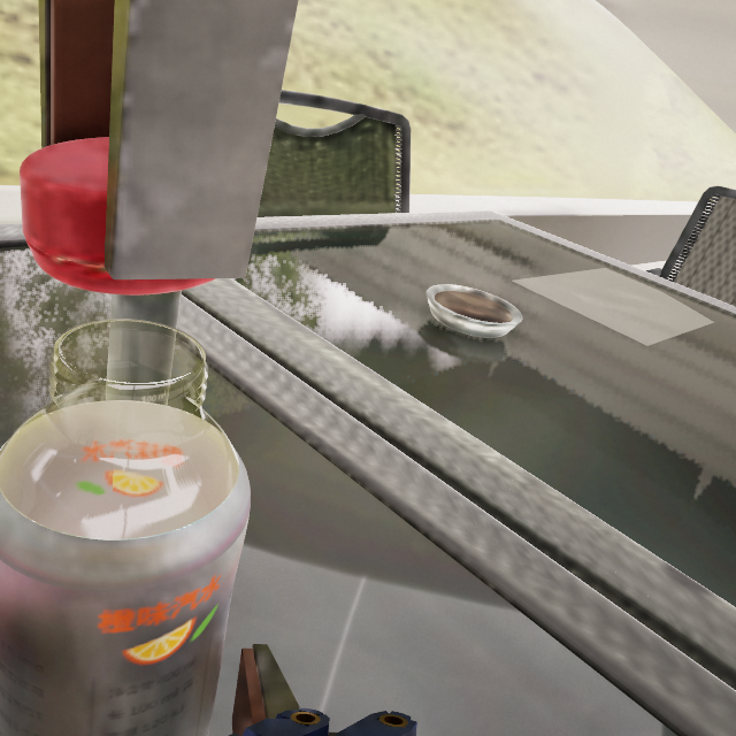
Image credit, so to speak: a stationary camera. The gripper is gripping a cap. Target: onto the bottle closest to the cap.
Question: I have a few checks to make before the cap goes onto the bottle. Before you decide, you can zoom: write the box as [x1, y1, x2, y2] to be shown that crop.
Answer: [0, 170, 310, 480]
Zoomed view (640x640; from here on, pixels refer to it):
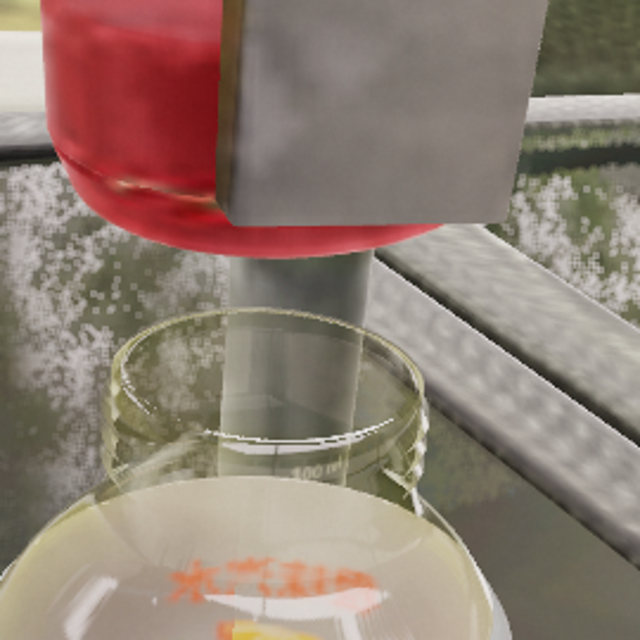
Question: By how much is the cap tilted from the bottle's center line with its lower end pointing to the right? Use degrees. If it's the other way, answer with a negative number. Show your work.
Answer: Lower end at (294, 174)
10 mm back along its center line: (284, 70)
If it were straight, that would be at (302, 69)
The difference has a component of 17.4 px to the left
At about 11.88 px/mm, that's 17.4 / 11.88 = 1.5 mm
Its top leans asin(1.5 / 10) = 9° that way, so its lower end points to the right
Final answer: 9
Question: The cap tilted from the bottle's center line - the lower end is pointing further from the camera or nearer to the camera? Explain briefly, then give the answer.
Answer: If it were straight, the cap would be seen about 70° from end-on
It's seen about 67° from end-on
Its top leans 70 - 67 = 3° nearer to the camera, so its lower end points further from the camera
Final answer: further
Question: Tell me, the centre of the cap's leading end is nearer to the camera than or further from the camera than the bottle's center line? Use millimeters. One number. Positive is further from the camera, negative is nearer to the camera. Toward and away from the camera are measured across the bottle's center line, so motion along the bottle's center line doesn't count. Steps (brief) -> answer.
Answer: Lower end at (294, 174), bottle at (274, 370)
Gap along the axis ≈ 21.5 mm
Pushed straight on, it lands at (280, 378)
Its miss has a component of 6.9 px nearer to the camera
Scale that way ≈ 4.63 px/mm
Offset = 6.9 / 4.63 = 1.5 mm
Final answer: -1.5
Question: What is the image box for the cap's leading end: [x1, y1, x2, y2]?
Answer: [73, 103, 497, 265]
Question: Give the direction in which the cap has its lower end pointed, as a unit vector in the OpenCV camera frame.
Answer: [-0.10, 0.84, 0.54]
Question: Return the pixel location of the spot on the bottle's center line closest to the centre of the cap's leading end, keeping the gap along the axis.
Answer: (288, 168)
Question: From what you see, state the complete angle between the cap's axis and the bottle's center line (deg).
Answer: 9
